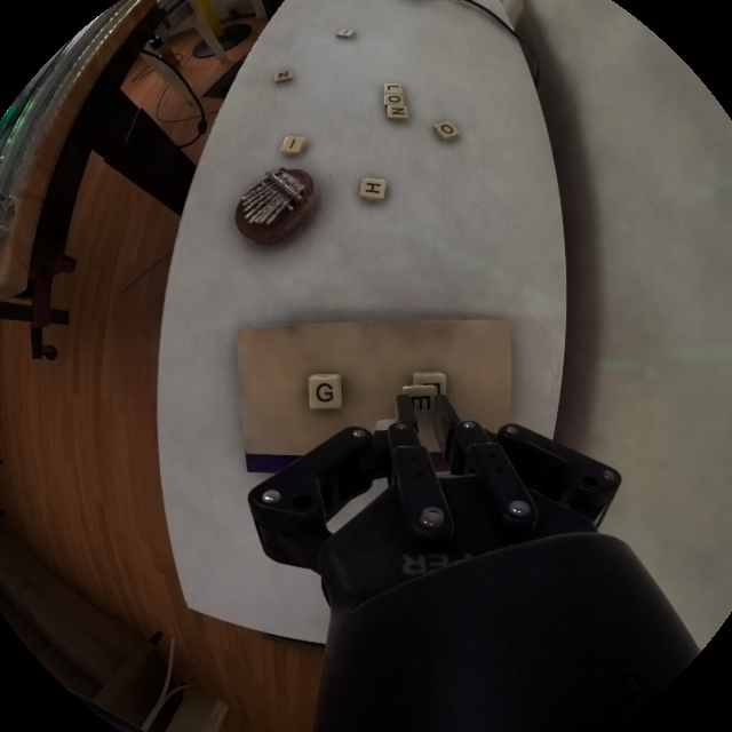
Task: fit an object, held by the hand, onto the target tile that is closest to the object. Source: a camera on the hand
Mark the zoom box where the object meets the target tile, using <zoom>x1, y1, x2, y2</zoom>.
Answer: <zoom>360, 330, 480, 450</zoom>
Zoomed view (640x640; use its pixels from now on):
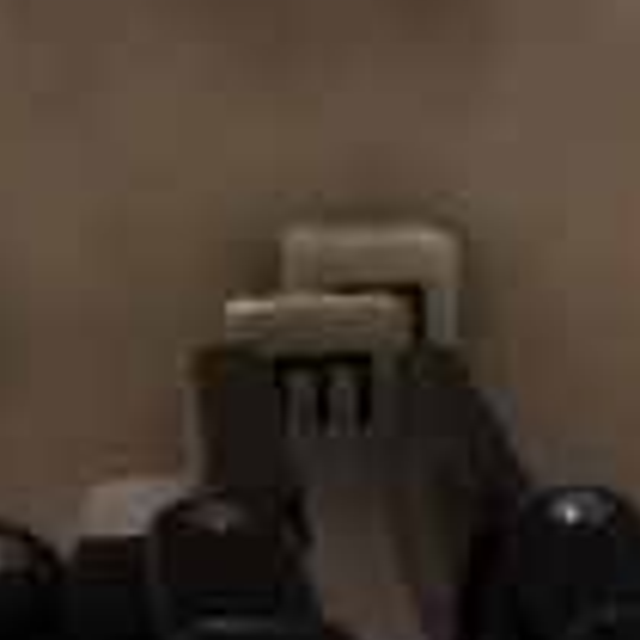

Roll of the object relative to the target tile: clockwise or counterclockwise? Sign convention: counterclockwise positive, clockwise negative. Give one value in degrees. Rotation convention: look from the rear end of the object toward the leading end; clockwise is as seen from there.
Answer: 0.6

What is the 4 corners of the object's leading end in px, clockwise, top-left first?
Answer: (221, 300), (395, 292), (398, 465), (226, 475)

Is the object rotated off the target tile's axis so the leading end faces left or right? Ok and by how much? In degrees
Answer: Unclear from this view: somewhere between 21.0° left and 13.0° right. A closer look or another angle would help.

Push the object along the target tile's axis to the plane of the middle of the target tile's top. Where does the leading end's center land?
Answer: (294, 367)

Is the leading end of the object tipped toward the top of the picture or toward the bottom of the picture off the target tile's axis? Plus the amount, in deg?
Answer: Hard to tell from this view: probably between 8.0° up and 25.0° down. A closer look or another angle would help.

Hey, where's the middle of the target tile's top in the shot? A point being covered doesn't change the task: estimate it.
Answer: (378, 318)

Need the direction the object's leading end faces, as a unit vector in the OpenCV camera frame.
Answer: [0.03, -0.04, 1.00]

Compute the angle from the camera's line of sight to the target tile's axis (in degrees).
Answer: 12.7°

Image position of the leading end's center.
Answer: (311, 384)

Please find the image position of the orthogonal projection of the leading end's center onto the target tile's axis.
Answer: (402, 331)

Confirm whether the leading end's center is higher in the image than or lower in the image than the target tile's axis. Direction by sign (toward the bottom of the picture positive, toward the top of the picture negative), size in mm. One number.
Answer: 5.7

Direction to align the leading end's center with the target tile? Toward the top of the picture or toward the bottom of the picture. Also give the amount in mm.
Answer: Up, 5.7 mm

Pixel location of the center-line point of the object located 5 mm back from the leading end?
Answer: (318, 392)
